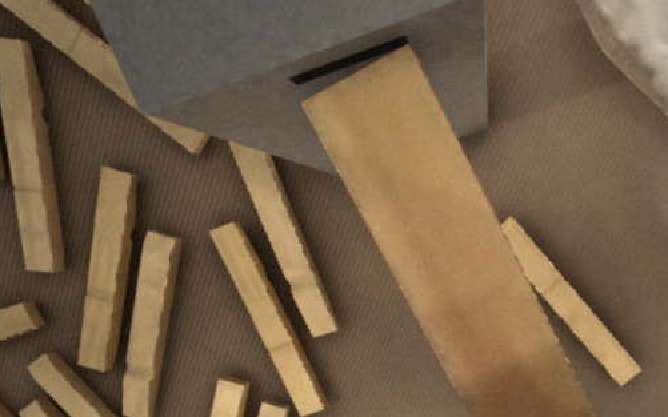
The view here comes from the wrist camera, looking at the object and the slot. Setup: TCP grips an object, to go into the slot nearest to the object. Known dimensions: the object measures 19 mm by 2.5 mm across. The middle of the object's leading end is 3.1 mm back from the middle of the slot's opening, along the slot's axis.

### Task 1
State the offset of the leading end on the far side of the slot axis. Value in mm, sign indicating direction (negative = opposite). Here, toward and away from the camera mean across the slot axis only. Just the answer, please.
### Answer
-1.7

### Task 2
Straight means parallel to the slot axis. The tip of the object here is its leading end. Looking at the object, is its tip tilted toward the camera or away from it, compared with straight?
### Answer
away

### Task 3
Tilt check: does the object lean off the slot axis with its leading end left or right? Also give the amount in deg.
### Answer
left, 8.5 degrees

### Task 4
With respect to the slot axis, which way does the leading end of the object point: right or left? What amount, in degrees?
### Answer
left, 8.5 degrees

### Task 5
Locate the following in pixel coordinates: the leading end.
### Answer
(357, 76)

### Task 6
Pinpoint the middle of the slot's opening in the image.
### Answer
(349, 61)

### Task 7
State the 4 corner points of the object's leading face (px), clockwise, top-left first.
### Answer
(300, 103), (410, 42), (413, 51), (307, 109)

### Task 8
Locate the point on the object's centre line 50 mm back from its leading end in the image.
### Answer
(503, 358)

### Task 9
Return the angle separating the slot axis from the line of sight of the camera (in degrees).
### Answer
66.3 degrees

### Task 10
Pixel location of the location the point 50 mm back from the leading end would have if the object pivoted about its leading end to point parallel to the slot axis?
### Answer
(459, 368)

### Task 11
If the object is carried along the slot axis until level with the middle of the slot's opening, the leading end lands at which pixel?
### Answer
(349, 55)
